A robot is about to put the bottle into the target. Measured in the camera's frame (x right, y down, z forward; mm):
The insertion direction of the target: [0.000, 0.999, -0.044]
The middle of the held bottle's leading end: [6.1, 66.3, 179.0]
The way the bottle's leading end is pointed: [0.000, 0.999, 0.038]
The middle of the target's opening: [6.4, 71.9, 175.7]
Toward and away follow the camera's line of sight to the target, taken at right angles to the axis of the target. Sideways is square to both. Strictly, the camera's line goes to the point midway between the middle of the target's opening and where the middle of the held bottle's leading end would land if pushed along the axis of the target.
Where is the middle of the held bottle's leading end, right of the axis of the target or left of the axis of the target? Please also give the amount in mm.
0 mm

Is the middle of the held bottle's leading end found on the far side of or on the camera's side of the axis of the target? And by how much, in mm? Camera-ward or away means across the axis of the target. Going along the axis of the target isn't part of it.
far side, 3 mm

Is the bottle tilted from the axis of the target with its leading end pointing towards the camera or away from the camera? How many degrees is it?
away, 5 degrees

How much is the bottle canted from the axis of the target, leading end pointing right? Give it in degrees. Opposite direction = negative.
0
